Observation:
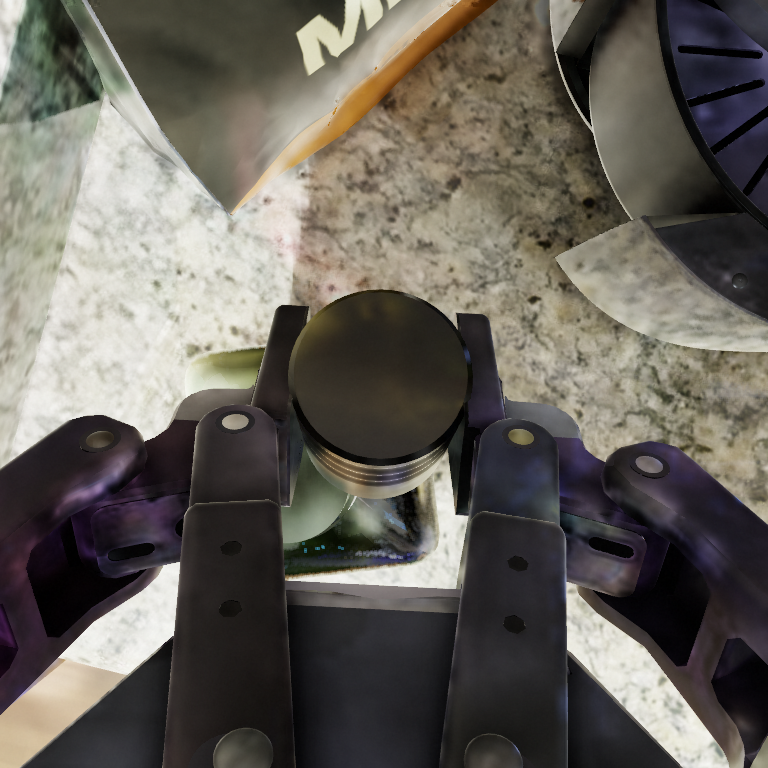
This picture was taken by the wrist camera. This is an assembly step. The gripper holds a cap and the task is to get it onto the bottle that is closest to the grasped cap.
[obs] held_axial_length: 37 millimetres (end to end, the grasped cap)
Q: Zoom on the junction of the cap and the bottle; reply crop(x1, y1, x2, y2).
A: crop(170, 190, 630, 650)
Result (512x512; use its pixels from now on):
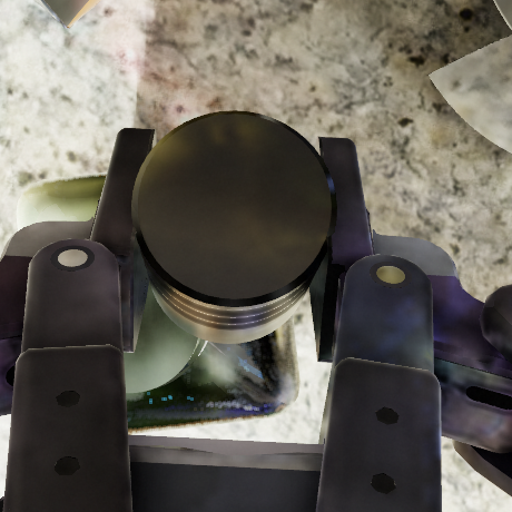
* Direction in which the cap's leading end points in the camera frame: [-0.03, 0.29, 0.96]
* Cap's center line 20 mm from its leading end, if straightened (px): (228, 266)
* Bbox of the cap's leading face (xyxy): [148, 185, 310, 343]
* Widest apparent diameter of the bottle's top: 143 px
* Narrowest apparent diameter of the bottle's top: 140 px
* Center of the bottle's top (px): (129, 322)
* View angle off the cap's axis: 14°
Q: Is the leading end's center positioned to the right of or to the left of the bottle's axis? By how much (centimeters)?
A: 1.95 cm right
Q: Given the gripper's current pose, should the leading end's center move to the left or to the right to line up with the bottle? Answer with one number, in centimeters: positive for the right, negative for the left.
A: -1.95
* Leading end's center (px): (229, 262)
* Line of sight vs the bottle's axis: 9°
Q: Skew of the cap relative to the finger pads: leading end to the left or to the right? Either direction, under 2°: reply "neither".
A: neither
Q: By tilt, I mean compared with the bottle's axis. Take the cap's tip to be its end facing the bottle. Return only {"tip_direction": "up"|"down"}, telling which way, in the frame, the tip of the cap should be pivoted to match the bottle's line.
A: {"tip_direction": "up"}
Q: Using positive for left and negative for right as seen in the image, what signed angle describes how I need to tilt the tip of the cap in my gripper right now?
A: -2°
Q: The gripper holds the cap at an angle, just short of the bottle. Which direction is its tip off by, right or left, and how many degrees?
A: Left, 2 degrees
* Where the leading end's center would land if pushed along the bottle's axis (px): (229, 261)
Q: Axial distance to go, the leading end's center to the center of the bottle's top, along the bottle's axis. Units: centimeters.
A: Hard to tell from nearly end-on: roughly 0.00 to 1.00 cm. A side view would settle it.
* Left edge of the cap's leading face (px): (147, 262)
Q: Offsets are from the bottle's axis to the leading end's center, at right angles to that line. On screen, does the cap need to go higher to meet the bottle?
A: No
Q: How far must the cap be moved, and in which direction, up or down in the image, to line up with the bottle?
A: 11.8 mm down
